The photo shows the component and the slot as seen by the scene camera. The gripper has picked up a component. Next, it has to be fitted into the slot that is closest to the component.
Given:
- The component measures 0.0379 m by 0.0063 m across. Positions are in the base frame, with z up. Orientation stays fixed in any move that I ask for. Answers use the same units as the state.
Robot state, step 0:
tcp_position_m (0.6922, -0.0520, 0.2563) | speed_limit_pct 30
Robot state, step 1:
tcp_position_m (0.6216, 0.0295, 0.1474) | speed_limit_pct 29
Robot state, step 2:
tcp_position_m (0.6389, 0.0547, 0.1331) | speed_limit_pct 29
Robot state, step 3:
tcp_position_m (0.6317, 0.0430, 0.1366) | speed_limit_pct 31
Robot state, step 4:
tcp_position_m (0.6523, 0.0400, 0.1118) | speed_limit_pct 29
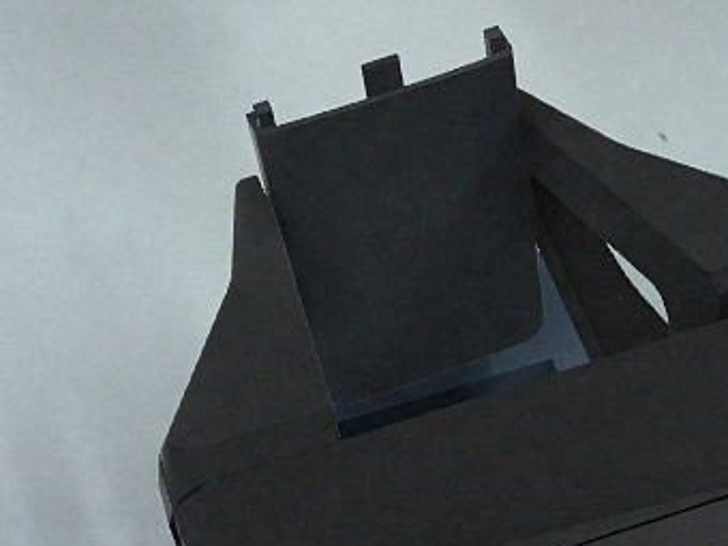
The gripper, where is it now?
(0.6523, 0.0400, 0.1118)
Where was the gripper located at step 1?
(0.6216, 0.0295, 0.1474)
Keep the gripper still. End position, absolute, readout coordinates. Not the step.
(0.6523, 0.0400, 0.1118)
